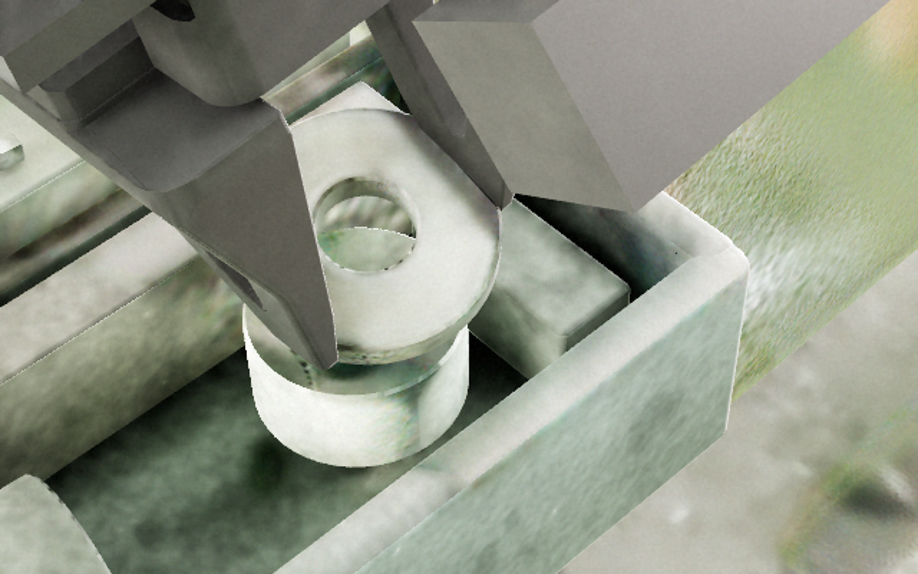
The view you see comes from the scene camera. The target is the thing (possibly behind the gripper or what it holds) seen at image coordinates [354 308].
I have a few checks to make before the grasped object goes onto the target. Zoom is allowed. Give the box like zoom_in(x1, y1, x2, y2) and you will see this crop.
zoom_in(200, 0, 690, 490)
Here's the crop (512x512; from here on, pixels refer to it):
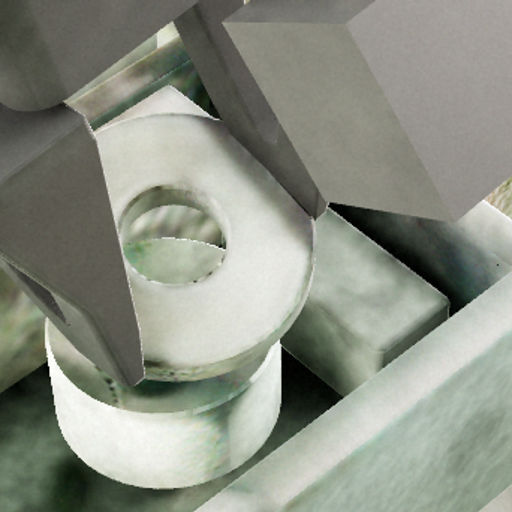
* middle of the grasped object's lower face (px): [174, 253]
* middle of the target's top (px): [161, 322]
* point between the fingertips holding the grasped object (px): [205, 281]
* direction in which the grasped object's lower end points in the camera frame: [-0.05, 0.43, 0.90]
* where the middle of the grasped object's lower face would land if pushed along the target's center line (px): [179, 318]

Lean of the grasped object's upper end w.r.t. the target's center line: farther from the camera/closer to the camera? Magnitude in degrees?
16 deg closer

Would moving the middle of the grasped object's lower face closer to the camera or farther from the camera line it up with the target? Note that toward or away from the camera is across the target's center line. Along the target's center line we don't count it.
closer
